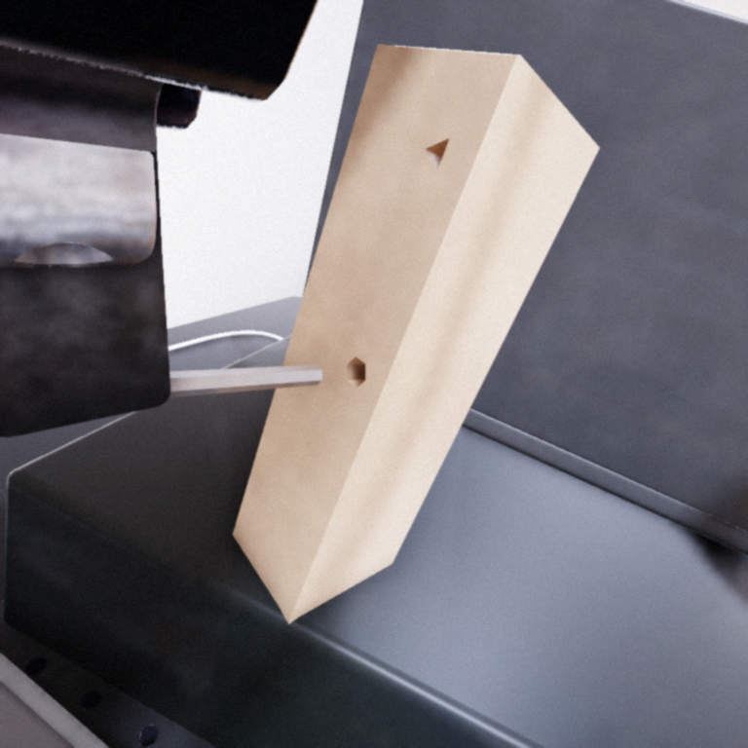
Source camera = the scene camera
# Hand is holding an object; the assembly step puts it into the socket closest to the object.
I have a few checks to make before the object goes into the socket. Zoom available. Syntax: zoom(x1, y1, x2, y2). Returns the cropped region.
zoom(190, 230, 450, 490)
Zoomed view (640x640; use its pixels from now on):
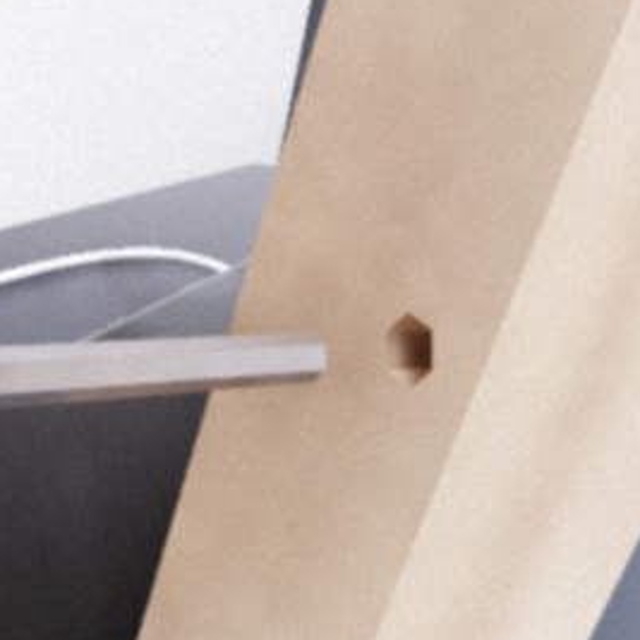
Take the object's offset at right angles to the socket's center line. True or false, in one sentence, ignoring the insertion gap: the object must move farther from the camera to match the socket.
True, it must move farther from the camera.
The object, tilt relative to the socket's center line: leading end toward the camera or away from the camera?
toward
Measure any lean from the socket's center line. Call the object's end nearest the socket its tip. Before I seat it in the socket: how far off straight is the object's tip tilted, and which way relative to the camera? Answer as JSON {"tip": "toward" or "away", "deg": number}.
{"tip": "toward", "deg": 6}
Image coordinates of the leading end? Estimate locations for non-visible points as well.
(313, 357)
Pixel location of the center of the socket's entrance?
(408, 350)
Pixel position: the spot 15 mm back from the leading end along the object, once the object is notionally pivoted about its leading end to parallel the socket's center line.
(162, 365)
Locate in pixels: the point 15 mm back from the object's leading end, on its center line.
(153, 367)
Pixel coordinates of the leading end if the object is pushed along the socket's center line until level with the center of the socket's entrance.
(435, 350)
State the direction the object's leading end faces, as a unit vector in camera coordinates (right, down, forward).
[0.75, -0.05, 0.66]
